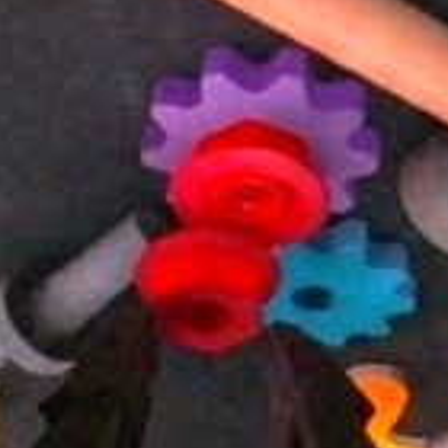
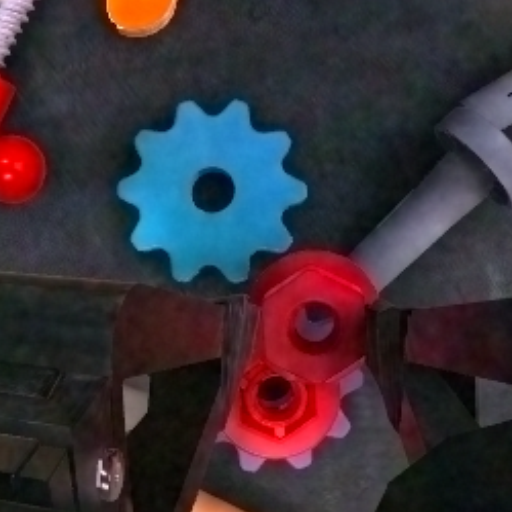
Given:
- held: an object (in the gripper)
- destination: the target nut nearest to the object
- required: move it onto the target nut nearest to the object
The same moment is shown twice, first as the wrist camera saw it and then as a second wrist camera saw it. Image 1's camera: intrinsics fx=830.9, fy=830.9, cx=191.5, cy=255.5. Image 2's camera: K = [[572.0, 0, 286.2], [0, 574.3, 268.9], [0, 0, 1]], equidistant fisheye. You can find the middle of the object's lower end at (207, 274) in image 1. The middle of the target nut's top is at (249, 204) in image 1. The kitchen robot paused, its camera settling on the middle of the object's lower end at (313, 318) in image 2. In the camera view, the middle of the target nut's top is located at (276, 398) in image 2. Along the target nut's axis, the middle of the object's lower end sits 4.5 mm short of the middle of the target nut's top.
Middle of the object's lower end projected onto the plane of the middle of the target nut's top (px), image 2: (311, 316)
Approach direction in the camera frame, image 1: [0.12, -0.82, 0.57]
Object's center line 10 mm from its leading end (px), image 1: (207, 308)
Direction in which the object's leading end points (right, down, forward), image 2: [0.04, -0.10, 0.99]
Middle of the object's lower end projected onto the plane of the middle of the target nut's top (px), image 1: (209, 259)
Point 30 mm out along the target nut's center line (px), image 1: (236, 324)

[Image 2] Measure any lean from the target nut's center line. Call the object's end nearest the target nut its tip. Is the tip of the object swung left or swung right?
It's swung right.
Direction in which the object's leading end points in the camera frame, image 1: [0.02, -0.76, 0.65]

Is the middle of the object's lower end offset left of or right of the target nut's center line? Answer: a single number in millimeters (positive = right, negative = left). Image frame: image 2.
9

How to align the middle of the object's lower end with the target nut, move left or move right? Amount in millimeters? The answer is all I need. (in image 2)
9 mm left

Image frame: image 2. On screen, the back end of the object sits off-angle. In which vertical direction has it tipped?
Down
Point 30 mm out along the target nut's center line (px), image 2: (284, 430)

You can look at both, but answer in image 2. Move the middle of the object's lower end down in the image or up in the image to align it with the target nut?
Down

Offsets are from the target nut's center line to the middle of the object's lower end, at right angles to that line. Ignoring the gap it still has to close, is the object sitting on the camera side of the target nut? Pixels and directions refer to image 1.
No

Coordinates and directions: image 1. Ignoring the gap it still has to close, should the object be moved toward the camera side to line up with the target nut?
Yes

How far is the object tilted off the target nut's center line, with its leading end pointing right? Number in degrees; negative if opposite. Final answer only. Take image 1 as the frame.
-6

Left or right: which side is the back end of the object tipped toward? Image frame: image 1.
Right
